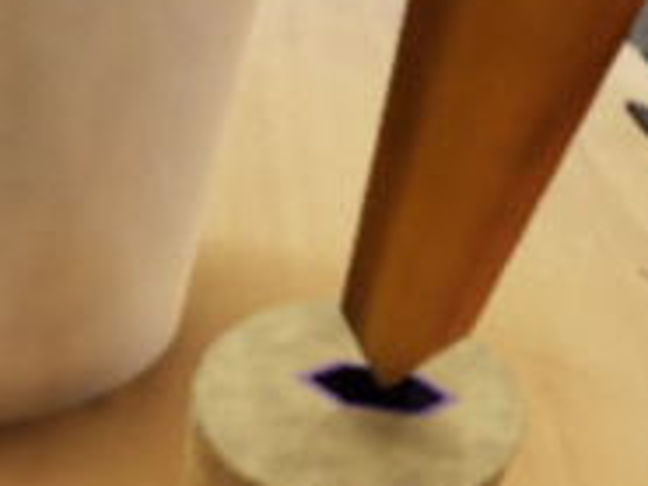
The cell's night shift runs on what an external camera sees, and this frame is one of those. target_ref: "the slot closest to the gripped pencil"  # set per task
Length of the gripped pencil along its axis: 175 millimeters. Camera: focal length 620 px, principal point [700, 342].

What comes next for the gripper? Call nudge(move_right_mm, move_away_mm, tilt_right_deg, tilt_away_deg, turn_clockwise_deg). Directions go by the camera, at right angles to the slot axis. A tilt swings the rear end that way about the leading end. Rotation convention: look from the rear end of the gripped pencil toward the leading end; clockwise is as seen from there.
nudge(-0.2, 0.2, -2, 19, 0)
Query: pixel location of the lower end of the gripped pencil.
[383, 387]
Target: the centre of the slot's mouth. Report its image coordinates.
[381, 388]
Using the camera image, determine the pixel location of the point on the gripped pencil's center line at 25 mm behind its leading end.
[428, 267]
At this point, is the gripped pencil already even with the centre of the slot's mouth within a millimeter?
Yes
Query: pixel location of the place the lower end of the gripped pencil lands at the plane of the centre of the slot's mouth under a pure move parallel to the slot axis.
[382, 390]
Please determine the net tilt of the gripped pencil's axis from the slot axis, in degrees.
18.7
